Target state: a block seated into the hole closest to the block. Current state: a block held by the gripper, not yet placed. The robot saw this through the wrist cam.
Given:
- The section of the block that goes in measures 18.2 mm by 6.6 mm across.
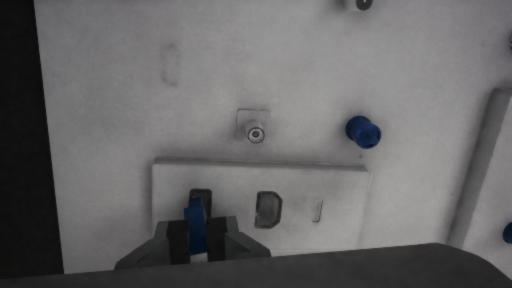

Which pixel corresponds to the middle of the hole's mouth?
(200, 208)
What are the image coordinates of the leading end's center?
(199, 211)
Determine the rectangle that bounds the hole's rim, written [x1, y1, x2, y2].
[192, 192, 207, 224]
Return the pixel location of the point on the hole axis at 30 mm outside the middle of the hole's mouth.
(197, 242)
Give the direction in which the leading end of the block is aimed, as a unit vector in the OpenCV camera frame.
[-0.13, -0.42, 0.90]
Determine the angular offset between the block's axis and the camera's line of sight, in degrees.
35.4°
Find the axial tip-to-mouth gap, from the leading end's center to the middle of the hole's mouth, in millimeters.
2.4 mm
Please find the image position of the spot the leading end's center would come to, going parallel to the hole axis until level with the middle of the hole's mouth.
(199, 209)
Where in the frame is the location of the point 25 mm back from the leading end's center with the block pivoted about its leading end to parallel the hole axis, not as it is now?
(196, 239)
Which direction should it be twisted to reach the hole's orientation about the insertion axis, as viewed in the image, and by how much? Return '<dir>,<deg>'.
clockwise,14.9
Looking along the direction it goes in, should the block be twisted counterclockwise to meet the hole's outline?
No.
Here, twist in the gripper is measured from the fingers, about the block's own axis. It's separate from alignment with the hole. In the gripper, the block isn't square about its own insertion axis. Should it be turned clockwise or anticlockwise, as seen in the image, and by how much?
clockwise, 10.3°
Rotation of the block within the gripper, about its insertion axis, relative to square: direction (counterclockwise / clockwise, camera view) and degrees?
counterclockwise, 10.3°
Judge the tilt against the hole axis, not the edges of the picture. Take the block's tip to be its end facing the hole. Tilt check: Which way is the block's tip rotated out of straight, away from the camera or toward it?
The tip is rotated 5.3° toward the camera.
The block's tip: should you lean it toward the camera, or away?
away
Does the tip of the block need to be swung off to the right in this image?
Yes.
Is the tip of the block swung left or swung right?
It's swung left.
